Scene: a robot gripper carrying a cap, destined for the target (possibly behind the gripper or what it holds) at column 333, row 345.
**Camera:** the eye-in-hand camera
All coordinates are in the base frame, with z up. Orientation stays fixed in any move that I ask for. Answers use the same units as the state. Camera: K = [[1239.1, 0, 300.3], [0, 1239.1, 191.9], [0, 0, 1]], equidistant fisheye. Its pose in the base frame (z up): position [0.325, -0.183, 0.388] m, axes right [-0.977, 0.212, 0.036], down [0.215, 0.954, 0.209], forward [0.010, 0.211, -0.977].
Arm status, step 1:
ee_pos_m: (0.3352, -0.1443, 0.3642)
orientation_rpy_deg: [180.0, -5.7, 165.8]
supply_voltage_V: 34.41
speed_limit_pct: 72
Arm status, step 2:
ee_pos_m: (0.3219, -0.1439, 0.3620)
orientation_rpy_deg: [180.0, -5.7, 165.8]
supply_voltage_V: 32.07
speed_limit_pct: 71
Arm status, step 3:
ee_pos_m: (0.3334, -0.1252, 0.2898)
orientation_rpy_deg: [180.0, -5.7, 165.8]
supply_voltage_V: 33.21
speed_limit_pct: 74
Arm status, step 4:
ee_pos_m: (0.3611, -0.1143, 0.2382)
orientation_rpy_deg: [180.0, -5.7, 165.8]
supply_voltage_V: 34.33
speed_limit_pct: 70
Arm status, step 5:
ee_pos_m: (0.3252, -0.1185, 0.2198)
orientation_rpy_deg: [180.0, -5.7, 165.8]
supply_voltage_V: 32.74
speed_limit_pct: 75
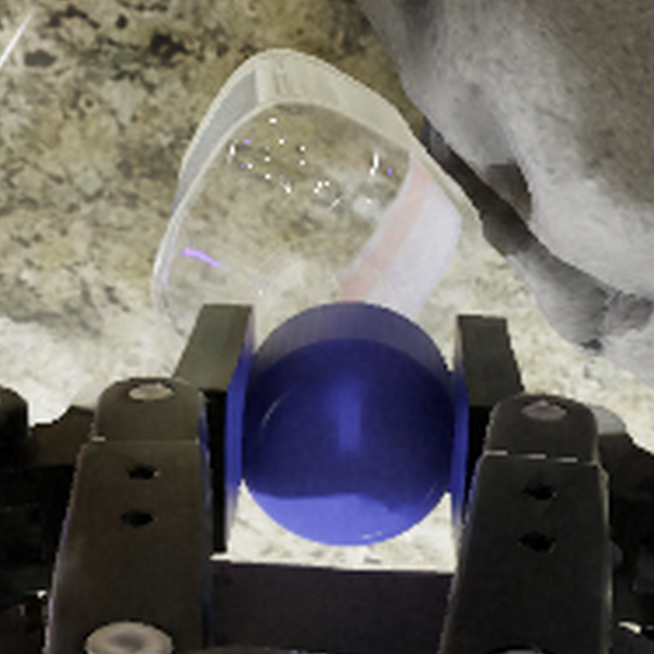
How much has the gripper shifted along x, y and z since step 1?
(-0.0100, 0.0258, -0.1444)

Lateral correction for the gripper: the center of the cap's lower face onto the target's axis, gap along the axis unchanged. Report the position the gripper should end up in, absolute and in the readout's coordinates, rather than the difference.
(0.3259, -0.1169, 0.2198)

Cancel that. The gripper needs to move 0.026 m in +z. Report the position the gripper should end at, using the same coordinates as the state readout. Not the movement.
(0.3252, -0.1185, 0.2458)
